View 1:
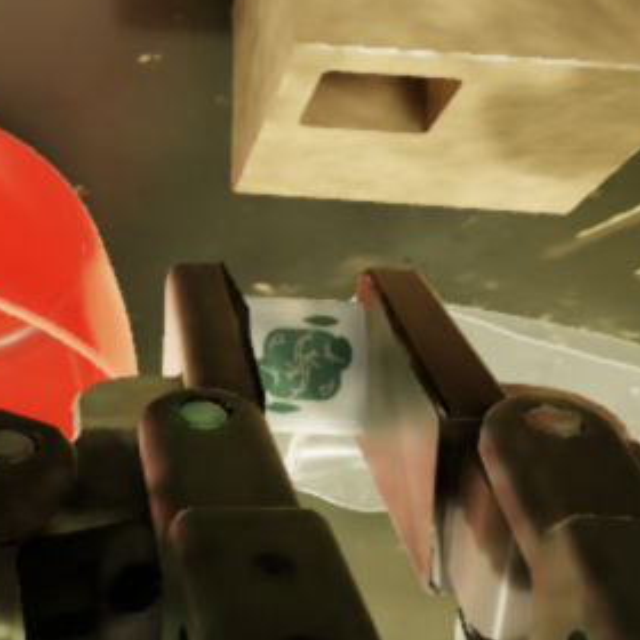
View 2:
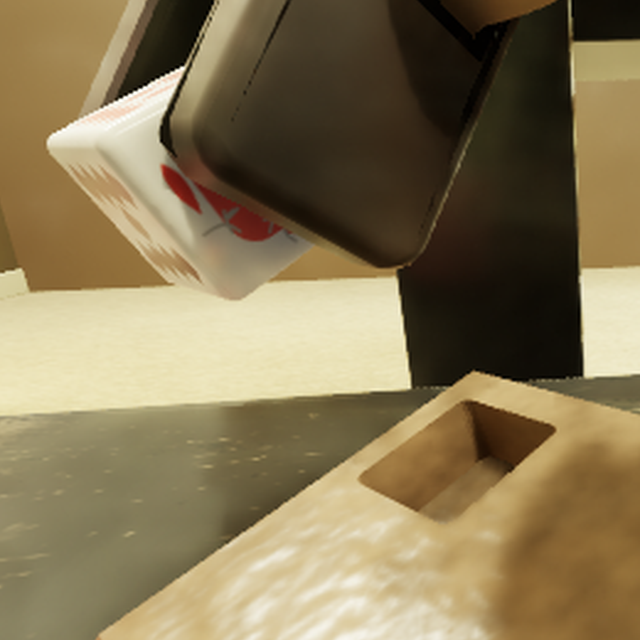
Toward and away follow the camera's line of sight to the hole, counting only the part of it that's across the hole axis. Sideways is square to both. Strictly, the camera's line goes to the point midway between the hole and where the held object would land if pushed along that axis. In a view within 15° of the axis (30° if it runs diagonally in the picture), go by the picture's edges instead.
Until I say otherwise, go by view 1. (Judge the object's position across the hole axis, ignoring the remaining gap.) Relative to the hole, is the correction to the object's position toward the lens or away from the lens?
Toward the lens
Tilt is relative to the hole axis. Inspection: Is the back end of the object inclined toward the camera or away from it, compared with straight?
The back end is inclined 11° away from the camera.
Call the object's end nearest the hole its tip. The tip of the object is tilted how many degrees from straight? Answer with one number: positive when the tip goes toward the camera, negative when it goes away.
+11°
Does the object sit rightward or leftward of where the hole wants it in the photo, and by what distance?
Leftward, 11.3 mm
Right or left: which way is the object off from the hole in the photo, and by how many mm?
Left, 11.3 mm
